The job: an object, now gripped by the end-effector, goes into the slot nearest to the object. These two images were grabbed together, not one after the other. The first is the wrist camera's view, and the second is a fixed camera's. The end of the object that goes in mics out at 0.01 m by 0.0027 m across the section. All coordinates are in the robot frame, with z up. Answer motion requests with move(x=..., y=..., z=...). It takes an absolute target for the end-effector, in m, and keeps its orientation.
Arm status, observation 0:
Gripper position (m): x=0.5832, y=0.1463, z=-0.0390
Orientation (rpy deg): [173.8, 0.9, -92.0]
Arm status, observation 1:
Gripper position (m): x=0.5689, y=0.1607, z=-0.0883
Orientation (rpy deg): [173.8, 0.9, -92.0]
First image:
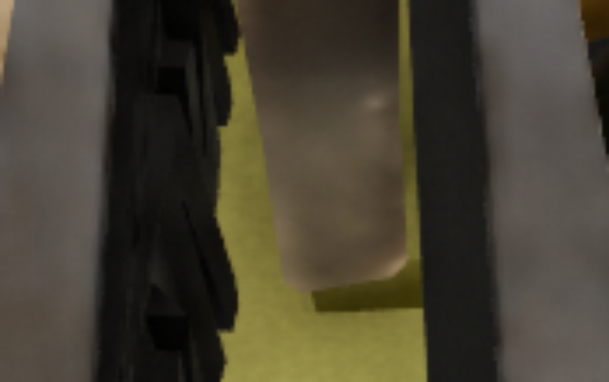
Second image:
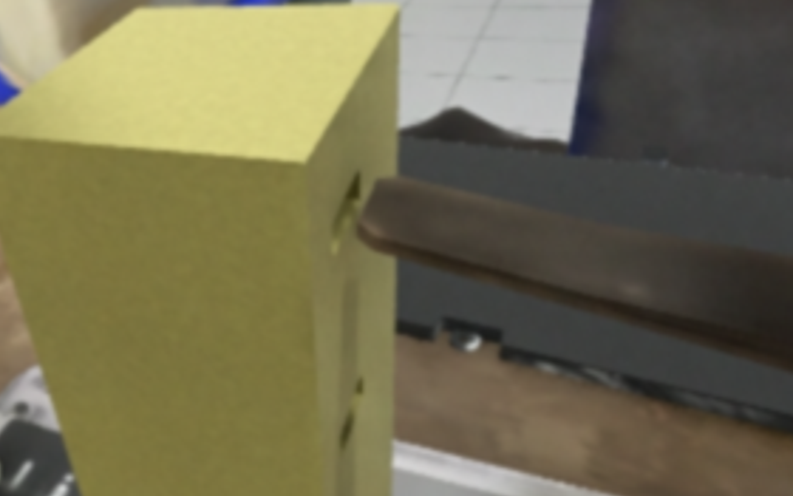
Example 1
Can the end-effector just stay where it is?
move(x=0.5689, y=0.1607, z=-0.0883)
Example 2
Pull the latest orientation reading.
[173.8, 0.9, -92.0]
